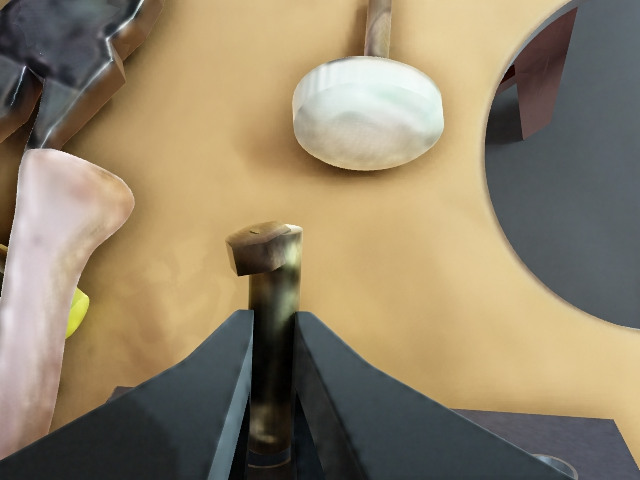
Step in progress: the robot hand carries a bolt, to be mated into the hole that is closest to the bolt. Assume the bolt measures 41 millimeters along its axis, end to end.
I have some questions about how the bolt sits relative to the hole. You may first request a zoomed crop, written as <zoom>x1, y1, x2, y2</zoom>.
<zoom>160, 260, 380, 480</zoom>
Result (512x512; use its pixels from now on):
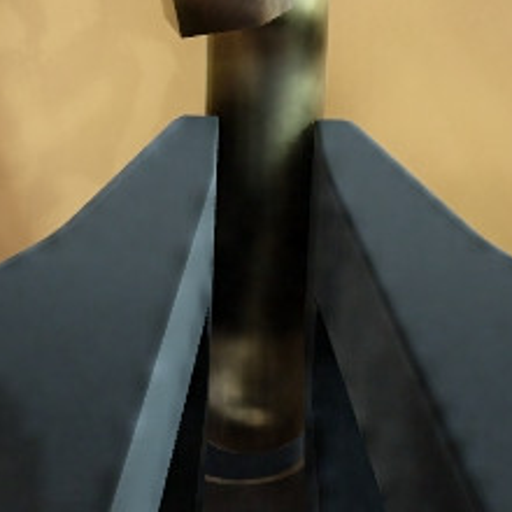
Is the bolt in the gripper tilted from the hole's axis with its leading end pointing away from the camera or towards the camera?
Towards
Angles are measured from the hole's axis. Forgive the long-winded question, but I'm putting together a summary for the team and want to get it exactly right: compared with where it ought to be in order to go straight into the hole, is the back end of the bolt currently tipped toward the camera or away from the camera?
Away
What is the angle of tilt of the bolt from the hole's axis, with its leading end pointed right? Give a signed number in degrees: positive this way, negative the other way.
-1
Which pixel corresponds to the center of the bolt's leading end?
[250, 434]
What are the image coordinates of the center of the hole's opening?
[241, 444]
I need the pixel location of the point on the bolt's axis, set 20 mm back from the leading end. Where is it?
[255, 192]
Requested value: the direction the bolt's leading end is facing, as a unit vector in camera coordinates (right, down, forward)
[-0.04, 0.96, 0.27]
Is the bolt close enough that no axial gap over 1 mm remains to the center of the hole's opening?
Yes
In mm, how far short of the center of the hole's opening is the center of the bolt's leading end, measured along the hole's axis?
1.0 mm
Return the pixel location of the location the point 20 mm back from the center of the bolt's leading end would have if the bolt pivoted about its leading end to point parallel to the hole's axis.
[252, 201]
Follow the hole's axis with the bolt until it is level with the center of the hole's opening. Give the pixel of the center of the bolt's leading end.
[250, 445]
